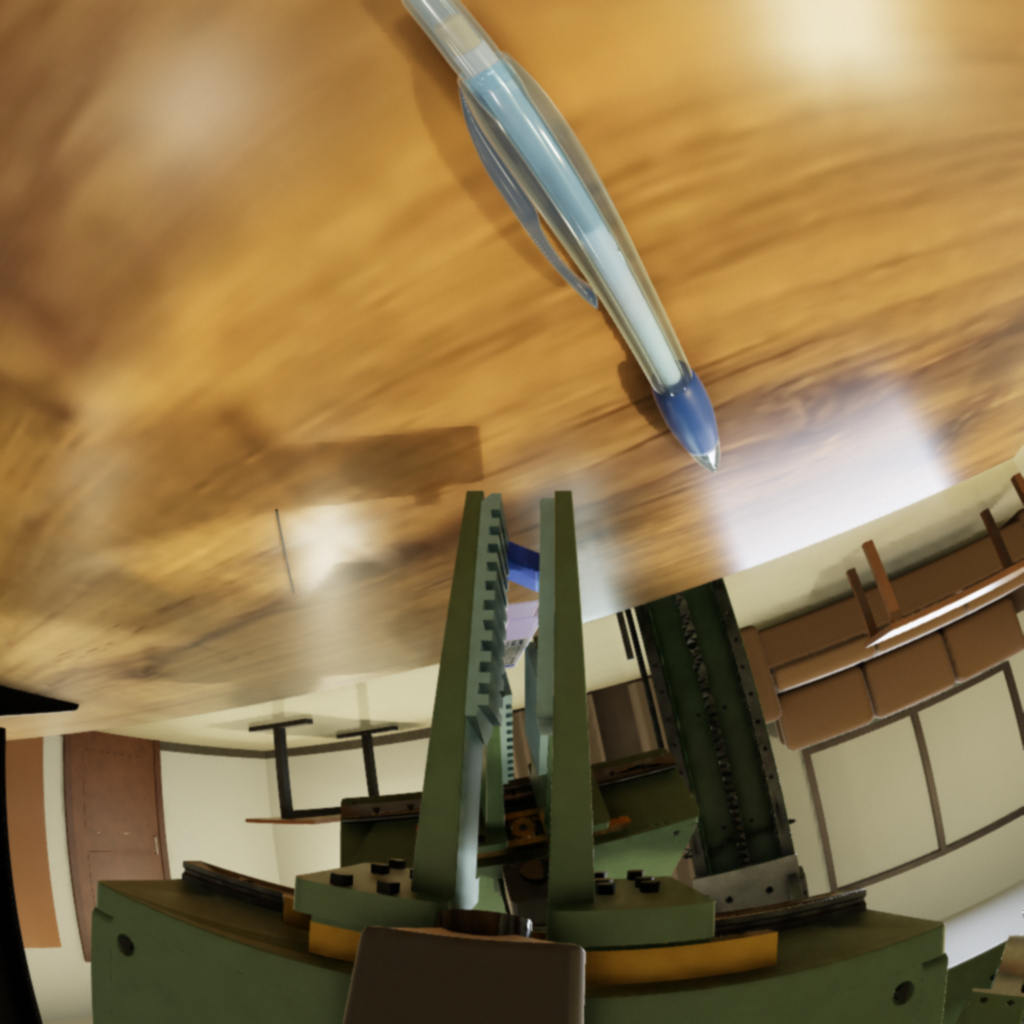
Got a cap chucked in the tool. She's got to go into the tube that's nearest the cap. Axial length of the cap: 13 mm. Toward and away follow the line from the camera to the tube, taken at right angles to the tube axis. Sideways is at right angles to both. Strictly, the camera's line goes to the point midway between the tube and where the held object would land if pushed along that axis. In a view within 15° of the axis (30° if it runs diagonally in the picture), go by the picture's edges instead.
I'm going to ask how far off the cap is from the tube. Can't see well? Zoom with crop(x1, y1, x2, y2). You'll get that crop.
crop(480, 540, 580, 640)
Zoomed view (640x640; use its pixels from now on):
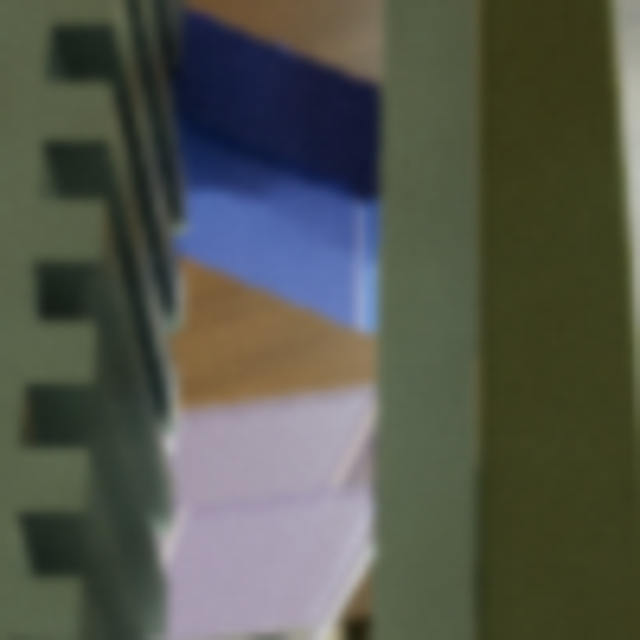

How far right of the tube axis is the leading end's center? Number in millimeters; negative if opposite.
-2.4

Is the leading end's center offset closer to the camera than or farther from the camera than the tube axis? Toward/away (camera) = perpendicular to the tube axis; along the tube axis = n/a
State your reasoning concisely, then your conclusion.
Leading end at x=291, y=262, tube at x=283, y=450
Gap along the axis ≈ 6.7 mm
Pushed straight in, it lands at x=271, y=319
Its miss has a component of 119.1 px farther from the camera
Scale that way ≈ 22.71 px/mm
Offset = 119.1 / 22.71 = 5.2 mm
So: farther

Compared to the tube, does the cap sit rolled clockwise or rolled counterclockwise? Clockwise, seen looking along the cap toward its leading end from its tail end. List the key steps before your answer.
Across its leading end, its midline runs from x=188, y=219 to x=397, y=307
Matched to the tube, that would run from x=176, y=284 to x=406, y=240
So it's rolled about 38° clockwise
So: clockwise

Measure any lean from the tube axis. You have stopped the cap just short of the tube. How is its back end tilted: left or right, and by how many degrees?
Left, 12°

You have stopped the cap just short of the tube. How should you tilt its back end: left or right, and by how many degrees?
Right, 12°

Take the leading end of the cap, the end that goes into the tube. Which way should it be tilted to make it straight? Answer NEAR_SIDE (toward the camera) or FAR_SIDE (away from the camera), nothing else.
FAR_SIDE

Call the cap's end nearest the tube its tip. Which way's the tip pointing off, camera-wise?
Toward the camera.
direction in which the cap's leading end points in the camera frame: [0.08, 0.58, 0.81]
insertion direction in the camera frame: [-0.10, 0.47, 0.88]
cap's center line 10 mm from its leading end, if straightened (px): x=325, y=168
